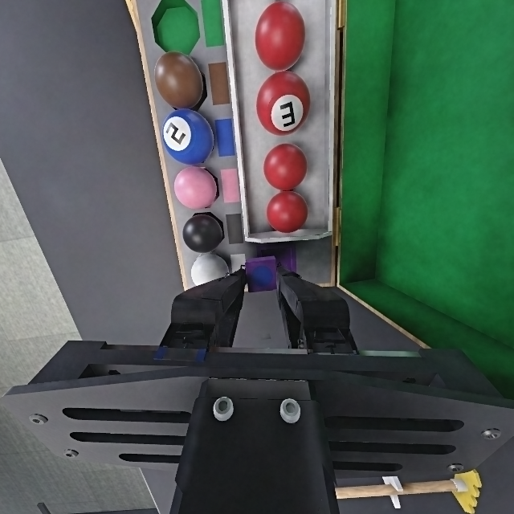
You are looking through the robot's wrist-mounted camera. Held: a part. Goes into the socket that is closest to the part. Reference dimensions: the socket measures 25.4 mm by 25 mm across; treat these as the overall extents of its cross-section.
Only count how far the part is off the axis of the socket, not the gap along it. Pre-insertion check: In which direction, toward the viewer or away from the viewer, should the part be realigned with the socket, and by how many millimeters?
Toward the viewer, 2.4 mm
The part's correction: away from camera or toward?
Toward the camera.
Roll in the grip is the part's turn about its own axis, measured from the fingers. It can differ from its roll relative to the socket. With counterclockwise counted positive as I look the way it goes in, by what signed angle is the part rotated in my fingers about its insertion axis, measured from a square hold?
7°
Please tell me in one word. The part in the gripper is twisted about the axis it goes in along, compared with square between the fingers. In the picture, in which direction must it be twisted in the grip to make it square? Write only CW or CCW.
CW
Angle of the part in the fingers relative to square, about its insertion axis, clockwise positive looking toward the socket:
-7°
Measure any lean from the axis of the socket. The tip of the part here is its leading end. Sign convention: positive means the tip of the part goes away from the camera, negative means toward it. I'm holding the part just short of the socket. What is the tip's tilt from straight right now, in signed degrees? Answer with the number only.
10
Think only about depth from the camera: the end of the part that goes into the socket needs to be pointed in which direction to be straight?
Toward the camera
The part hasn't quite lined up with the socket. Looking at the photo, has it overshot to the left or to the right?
It has overshot to the left.
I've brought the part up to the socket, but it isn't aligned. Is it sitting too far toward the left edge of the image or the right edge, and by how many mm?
The left edge, 12.3 mm
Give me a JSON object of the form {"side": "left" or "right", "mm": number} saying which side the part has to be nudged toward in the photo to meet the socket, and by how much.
{"side": "right", "mm": 12.3}
